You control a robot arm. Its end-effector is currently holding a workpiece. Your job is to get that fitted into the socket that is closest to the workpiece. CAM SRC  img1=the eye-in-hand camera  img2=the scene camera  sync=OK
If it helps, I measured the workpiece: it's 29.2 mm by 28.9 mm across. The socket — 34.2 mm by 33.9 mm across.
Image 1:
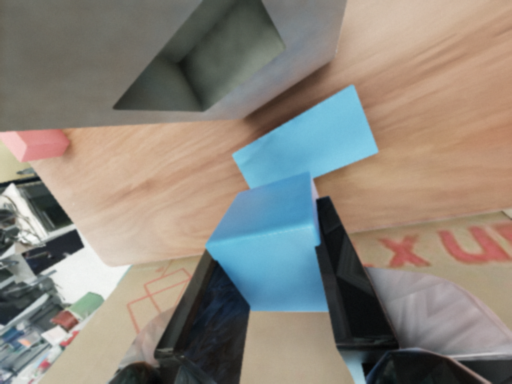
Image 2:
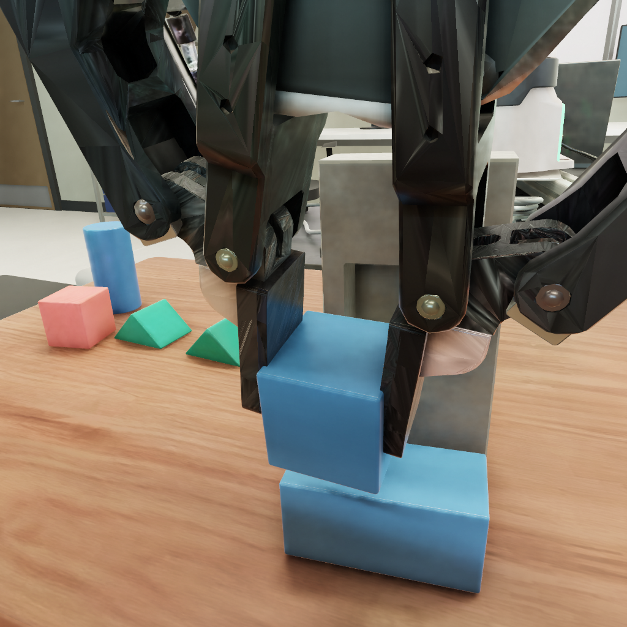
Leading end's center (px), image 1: (262, 203)
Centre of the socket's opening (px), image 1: (212, 74)
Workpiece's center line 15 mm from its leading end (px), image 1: (280, 240)
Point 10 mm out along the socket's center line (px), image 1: (232, 112)
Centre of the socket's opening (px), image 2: (393, 314)
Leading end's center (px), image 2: (357, 362)
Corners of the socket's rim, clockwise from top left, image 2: (343, 262), (449, 267), (443, 364), (345, 355)
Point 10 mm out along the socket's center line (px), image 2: (389, 326)
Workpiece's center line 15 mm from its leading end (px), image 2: (339, 395)
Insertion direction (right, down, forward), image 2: [0.28, -0.37, 0.88]
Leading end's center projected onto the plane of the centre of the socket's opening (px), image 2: (379, 313)
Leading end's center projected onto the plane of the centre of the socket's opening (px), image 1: (200, 85)
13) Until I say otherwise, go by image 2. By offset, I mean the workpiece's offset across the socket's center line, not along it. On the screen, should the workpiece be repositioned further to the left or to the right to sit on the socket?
It should be repositioned further to the right.
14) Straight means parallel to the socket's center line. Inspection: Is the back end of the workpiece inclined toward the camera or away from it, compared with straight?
The back end is inclined 10° away from the camera.
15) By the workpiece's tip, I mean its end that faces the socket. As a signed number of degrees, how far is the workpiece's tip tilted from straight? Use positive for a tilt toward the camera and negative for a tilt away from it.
+10°
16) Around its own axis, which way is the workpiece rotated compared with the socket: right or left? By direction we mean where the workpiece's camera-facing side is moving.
Right
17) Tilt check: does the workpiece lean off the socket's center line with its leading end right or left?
Right
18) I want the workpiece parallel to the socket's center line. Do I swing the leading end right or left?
Left
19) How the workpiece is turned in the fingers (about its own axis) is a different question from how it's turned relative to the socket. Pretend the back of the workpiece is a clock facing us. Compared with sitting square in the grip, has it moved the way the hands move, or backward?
It has moved backward, 6°.
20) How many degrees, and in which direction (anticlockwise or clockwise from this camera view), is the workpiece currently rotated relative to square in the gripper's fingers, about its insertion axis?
6°, anticlockwise
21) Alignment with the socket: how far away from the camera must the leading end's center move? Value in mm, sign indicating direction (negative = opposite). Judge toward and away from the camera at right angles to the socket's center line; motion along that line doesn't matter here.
-2
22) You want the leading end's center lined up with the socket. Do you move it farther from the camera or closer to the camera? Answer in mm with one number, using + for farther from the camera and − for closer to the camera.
-2
